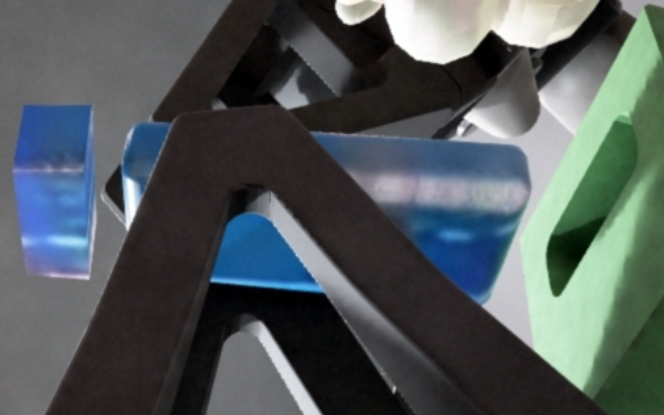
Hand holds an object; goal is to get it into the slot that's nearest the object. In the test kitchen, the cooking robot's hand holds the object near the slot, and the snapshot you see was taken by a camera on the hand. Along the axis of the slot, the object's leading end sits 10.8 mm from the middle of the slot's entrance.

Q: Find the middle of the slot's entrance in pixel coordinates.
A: (588, 206)
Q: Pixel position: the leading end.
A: (510, 228)
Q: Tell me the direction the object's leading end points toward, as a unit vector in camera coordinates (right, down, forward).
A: [0.99, 0.07, 0.07]
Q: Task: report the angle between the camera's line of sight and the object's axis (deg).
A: 73°
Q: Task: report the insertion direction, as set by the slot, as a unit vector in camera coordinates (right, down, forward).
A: [0.97, 0.24, 0.08]
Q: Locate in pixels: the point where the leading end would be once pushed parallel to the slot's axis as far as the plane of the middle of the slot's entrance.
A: (586, 247)
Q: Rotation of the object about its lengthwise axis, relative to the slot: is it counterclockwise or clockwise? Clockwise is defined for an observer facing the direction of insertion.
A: clockwise
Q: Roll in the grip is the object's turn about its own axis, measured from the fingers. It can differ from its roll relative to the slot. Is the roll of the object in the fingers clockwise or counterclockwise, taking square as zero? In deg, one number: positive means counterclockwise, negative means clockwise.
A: 6
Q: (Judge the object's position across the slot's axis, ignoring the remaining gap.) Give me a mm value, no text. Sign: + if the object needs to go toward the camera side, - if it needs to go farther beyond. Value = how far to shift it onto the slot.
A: -3.2
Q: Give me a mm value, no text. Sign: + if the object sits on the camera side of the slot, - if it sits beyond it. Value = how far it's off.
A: 3.2
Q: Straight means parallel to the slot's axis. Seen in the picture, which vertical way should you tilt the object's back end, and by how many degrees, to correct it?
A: Up, 10°
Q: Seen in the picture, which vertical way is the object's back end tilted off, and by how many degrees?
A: Down, 10°
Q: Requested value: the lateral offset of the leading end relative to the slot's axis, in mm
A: 6.3 mm
